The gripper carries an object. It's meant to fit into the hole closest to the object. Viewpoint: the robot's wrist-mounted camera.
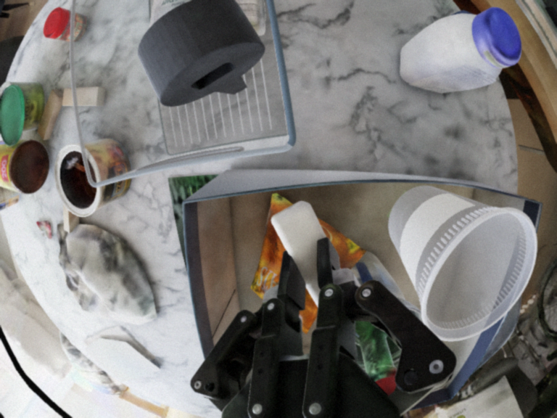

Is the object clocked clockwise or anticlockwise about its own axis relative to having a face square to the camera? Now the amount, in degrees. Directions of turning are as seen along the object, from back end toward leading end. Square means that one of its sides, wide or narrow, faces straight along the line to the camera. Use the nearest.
7° clockwise
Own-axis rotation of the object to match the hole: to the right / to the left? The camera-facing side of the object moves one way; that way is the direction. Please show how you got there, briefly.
Across its leading end, its midline runs from (271, 218) to (304, 199)
Matched to the hole, that would run from (271, 216) to (305, 200)
So it's rolled about 17° to the right
=> Left
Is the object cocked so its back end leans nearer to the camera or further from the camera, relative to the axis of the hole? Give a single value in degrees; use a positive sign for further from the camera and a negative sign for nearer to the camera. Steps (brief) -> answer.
If it were straight, the object would be seen about 107° from end-on
It's seen about 103° from end-on
Its back end leans 107 - 103 = 4° nearer to the camera, so its leading end points further from the camera
=> -4
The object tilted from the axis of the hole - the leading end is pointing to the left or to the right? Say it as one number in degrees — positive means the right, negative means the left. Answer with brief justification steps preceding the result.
Leading end at (288, 208)
30 mm back along its center line: (307, 248)
If it were straight, that would be at (308, 246)
The difference has a component of 1.0 px to the left
At about 1.5 px/mm, that's 1.0 / 1.5 = 0.7 mm
Its back end leans asin(0.7 / 30) = 1° that way, so its leading end points to the right
=> 1
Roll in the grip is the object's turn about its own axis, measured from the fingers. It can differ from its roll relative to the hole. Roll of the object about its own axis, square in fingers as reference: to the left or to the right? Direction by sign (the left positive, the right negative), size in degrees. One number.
-28
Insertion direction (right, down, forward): [-0.46, -0.84, -0.27]
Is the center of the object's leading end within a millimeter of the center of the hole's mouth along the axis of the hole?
No
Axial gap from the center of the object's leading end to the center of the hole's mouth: 101.3 mm
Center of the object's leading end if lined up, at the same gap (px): (282, 202)
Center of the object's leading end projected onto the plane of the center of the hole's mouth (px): (210, 67)
